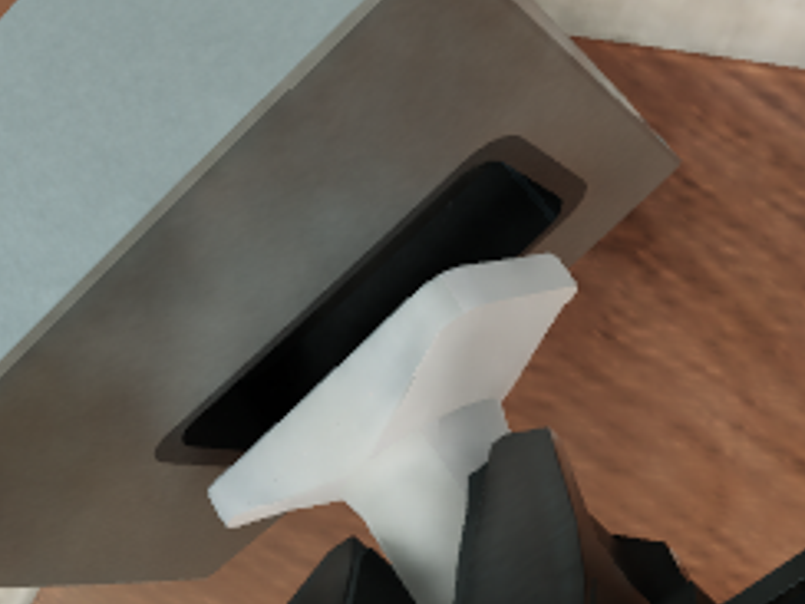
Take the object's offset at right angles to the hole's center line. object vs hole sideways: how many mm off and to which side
4.0 mm, left
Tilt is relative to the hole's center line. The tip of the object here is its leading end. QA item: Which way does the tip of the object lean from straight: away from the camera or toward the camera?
The tip leans 6° toward the camera.
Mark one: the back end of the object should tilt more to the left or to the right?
right
